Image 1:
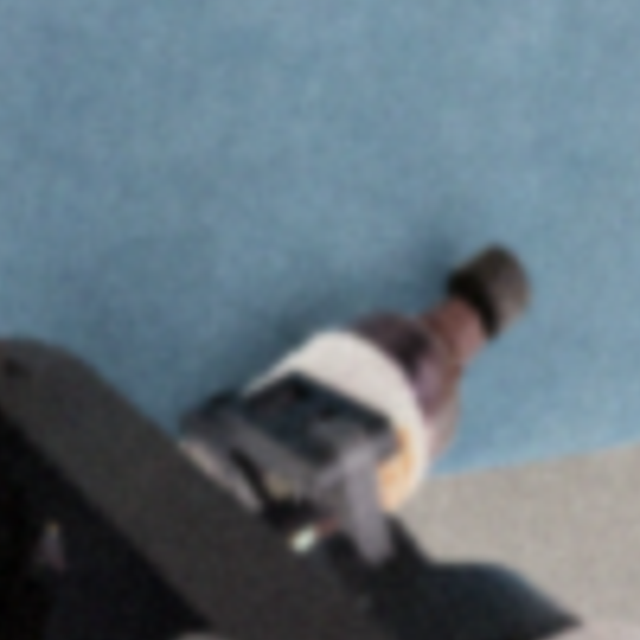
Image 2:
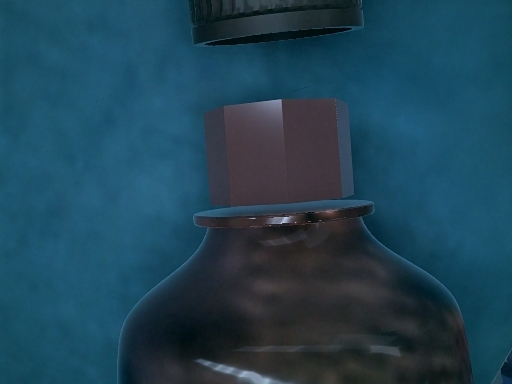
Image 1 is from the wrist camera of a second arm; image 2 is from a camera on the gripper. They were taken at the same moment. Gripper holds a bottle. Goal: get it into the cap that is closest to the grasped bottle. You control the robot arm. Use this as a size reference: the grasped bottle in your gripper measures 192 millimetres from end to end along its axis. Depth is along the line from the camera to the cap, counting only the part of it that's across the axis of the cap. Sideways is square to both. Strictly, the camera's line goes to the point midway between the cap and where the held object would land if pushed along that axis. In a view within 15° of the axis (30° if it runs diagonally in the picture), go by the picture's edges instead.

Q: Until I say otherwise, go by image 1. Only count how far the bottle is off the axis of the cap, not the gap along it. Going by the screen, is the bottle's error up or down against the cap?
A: The error is down on the screen.

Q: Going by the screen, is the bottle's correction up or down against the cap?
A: The correction is up on the screen.

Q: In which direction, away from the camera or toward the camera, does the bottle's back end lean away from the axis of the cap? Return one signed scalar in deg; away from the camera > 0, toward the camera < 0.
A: -8

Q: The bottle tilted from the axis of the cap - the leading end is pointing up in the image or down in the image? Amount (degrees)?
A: Up, 5°

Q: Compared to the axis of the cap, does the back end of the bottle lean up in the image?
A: No

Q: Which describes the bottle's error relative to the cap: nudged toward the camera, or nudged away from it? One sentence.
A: It's nudged toward the camera.
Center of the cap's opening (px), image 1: [471, 307]
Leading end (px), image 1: [459, 327]
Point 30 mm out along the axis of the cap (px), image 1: [414, 349]
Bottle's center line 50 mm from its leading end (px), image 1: [373, 406]
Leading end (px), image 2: [275, 107]
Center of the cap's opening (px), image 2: [277, 36]
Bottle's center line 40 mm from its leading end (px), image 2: [292, 333]
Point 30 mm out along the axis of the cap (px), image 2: [293, 198]
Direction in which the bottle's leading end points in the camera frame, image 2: [-0.07, -1.00, -0.04]
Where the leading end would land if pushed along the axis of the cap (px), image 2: [268, 35]
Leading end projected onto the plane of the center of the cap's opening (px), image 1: [481, 309]

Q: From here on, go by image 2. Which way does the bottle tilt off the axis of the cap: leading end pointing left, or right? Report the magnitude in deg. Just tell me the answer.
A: Right, 1°
